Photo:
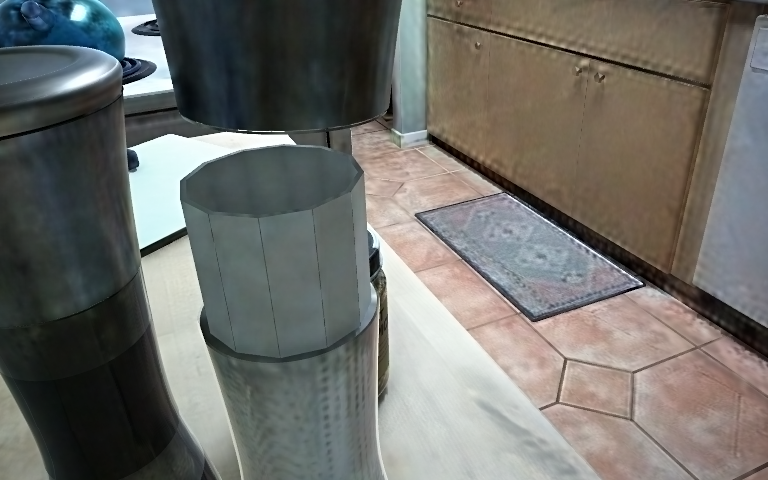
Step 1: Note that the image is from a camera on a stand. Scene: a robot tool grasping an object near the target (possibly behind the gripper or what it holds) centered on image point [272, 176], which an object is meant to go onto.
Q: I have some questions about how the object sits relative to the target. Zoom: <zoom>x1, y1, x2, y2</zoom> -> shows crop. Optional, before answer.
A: <zoom>70, 0, 480, 410</zoom>
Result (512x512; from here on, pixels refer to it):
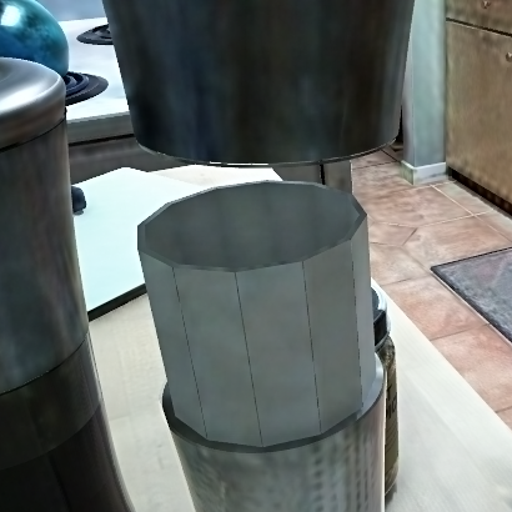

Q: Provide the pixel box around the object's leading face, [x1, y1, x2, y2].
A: [135, 106, 398, 168]

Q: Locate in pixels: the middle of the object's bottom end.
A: (270, 132)

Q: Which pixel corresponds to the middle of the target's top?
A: (252, 219)

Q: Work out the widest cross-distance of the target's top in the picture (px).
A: 231

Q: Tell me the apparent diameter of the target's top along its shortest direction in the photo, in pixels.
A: 88

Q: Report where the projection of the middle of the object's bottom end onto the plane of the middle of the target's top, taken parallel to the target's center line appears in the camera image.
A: (278, 202)

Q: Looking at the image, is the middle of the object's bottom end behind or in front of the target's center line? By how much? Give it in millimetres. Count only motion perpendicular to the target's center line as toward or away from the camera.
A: 7 mm behind

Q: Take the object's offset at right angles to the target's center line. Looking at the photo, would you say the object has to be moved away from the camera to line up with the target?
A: No

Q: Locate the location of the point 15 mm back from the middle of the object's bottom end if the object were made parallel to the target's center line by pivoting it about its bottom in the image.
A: (260, 50)

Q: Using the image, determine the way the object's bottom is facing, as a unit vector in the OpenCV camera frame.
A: [-0.02, 0.90, 0.44]

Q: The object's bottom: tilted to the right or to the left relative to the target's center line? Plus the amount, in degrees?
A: 4° left

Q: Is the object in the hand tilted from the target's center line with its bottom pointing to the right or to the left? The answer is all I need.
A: left

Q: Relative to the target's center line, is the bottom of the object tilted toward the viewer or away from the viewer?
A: toward

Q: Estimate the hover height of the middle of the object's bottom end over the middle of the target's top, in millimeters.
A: 14

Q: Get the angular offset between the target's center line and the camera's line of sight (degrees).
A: 68

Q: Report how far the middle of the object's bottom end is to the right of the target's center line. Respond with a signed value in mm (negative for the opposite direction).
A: 5

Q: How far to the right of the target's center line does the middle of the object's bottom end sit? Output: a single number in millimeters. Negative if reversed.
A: 5

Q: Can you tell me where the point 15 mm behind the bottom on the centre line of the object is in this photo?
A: (265, 49)

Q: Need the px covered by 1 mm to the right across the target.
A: 5.4

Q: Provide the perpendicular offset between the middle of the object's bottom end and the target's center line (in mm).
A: 9
